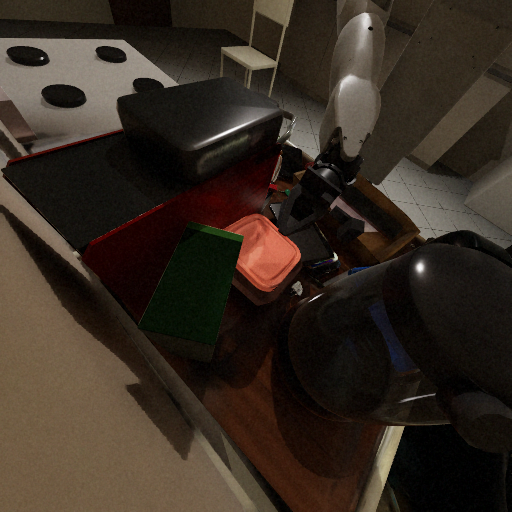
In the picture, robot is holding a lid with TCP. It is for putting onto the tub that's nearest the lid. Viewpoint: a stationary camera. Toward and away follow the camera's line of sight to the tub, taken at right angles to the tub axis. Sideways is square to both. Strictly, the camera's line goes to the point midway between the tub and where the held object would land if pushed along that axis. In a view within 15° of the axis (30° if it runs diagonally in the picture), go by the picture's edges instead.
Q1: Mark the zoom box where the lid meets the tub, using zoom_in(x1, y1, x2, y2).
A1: zoom_in(200, 190, 360, 350)
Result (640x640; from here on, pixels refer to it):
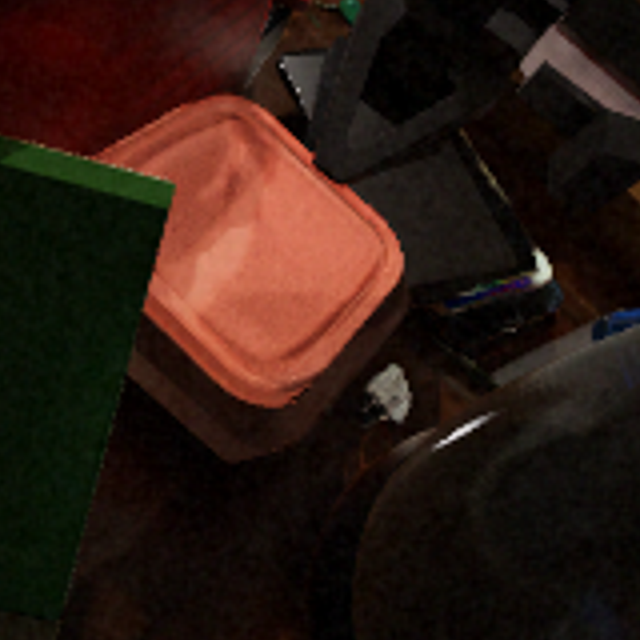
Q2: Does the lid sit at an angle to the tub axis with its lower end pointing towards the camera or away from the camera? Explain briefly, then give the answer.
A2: If it were straight, the lid would be seen about 36° from end-on
It's seen about 46° from end-on
Its top leans 46 - 36 = 10° away from the camera, so its lower end points towards the camera
Final answer: towards
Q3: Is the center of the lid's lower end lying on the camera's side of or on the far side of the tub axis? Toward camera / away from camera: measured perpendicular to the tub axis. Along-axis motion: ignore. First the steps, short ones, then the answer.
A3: Lower end at (241, 236), tub at (255, 288)
Gap along the axis ≈ 17.6 mm
Pushed straight on, it lands at (231, 262)
Its miss has a component of 13.5 px away from the camera
Scale that way ≈ 2.23 px/mm
Offset = 13.5 / 2.23 = 6.1 mm
Final answer: far side
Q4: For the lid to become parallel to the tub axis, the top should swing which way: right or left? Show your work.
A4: Lower end at (241, 236)
10 mm back along its center line: (254, 220)
If it were straight, that would be at (248, 221)
The difference has a component of 5.1 px right
At about 2.87 px/mm, that's 5.1 / 2.87 = 1.8 mm
Its top leans asin(1.8 / 10) = 10° that way, so its lower end points left
Final answer: left
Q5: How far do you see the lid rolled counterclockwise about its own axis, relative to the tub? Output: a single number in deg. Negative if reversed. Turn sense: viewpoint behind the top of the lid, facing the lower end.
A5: 0
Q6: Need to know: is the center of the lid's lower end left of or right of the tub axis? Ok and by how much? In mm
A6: 12.3 mm left
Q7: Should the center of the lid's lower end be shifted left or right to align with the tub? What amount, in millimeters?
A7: 12.3 mm right
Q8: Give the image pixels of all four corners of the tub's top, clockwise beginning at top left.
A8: (62, 287), (239, 140), (428, 289), (276, 476)
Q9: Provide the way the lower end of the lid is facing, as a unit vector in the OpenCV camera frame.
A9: [-0.42, 0.55, 0.72]
